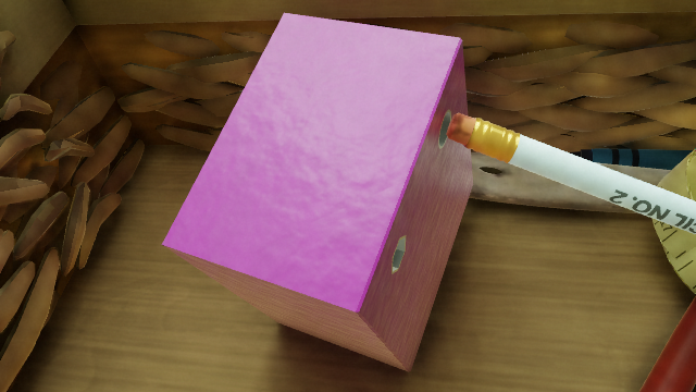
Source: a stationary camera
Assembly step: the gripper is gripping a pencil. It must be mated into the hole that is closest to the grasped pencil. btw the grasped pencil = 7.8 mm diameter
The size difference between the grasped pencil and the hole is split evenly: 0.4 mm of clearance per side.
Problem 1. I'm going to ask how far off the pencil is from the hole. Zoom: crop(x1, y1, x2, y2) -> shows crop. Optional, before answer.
crop(410, 20, 590, 200)
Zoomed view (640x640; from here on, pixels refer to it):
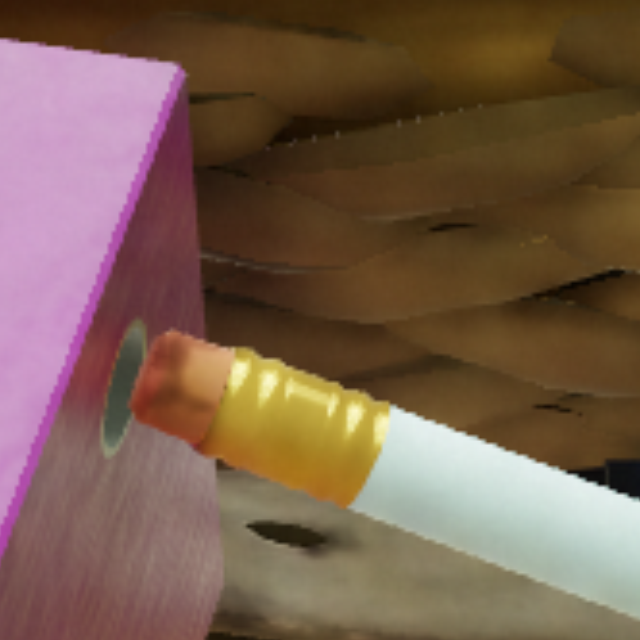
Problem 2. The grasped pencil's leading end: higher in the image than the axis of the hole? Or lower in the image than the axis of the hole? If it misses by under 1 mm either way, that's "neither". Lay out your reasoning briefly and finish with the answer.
Leading end at (143, 371), hole at (124, 388)
Gap along the axis ≈ 1.7 mm
Pushed straight in, it lands at (119, 366)
Its miss has a component of 20.3 px toward the top of the picture
Scale that way ≈ 14.67 px/mm
Offset = 20.3 / 14.67 = 1.4 mm
So: Higher
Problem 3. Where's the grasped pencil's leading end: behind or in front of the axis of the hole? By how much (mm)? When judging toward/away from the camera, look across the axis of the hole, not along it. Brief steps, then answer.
Leading end at (143, 371), hole at (124, 388)
Gap along the axis ≈ 1.7 mm
Pushed straight in, it lands at (119, 366)
Its miss has a component of 9.1 px toward the viewer
Scale that way ≈ 3.3 px/mm
Offset = 9.1 / 3.3 = 2.8 mm
So: 2.8 mm in front
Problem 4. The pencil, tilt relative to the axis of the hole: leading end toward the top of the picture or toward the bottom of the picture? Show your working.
Leading end at (143, 371)
20 mm back along its center line: (418, 476)
If it were straight, that would be at (444, 432)
The difference has a component of 49.5 px toward the bottom of the picture
At about 15.3 px/mm, that's 49.5 / 15.3 = 3.2 mm
Its back end leans asin(3.2 / 20) = 9° that way, so its leading end points toward the top of the picture
So: Up
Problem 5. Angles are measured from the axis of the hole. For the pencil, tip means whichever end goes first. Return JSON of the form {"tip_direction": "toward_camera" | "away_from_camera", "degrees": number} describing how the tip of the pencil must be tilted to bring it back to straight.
{"tip_direction": "away_from_camera", "degrees": 20}
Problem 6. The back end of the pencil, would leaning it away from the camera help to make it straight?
No
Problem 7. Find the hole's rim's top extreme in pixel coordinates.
(137, 327)
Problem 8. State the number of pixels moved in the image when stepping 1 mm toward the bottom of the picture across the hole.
14.5
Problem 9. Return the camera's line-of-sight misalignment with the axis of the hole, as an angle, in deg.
77
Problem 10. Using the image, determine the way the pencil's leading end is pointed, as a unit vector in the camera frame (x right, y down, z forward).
[-0.93, -0.36, 0.00]
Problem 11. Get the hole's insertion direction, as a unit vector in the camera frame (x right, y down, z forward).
[-0.90, -0.24, 0.36]
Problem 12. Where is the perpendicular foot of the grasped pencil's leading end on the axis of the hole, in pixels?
(147, 393)
